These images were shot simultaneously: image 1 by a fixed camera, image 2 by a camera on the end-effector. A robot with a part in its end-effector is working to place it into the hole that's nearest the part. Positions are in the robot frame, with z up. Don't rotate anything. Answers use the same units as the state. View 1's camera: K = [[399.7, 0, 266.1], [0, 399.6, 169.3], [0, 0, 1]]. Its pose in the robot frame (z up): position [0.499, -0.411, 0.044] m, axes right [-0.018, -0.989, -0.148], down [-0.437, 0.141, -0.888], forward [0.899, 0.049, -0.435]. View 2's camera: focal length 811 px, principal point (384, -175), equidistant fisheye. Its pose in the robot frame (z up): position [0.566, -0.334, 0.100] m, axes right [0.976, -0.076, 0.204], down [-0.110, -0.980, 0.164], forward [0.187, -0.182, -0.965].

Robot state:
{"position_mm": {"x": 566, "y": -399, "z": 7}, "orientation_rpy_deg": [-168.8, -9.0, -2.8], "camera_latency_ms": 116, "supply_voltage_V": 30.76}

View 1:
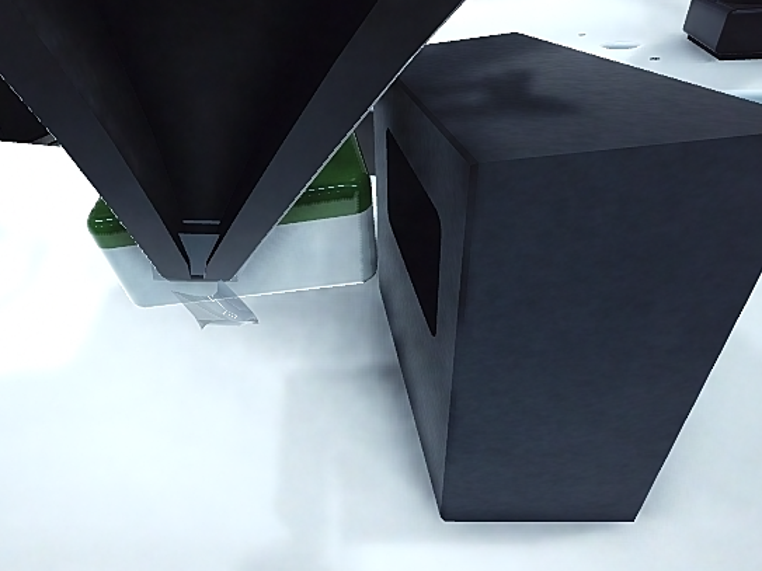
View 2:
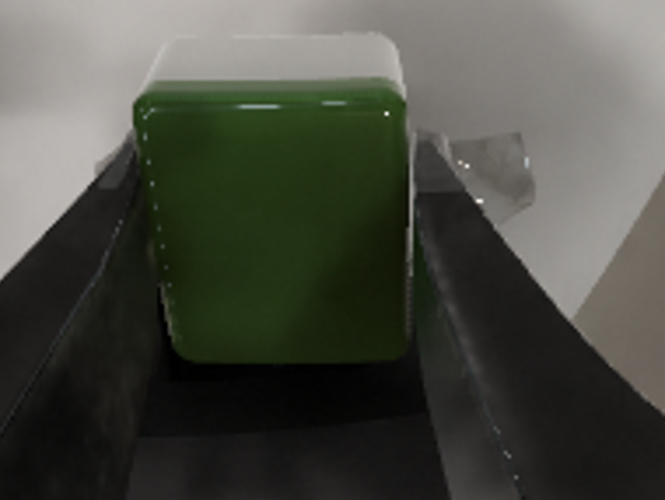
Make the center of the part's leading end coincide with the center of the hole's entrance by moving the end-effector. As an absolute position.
{"x": 560, "y": -406, "z": 0}
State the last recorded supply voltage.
30.76 V
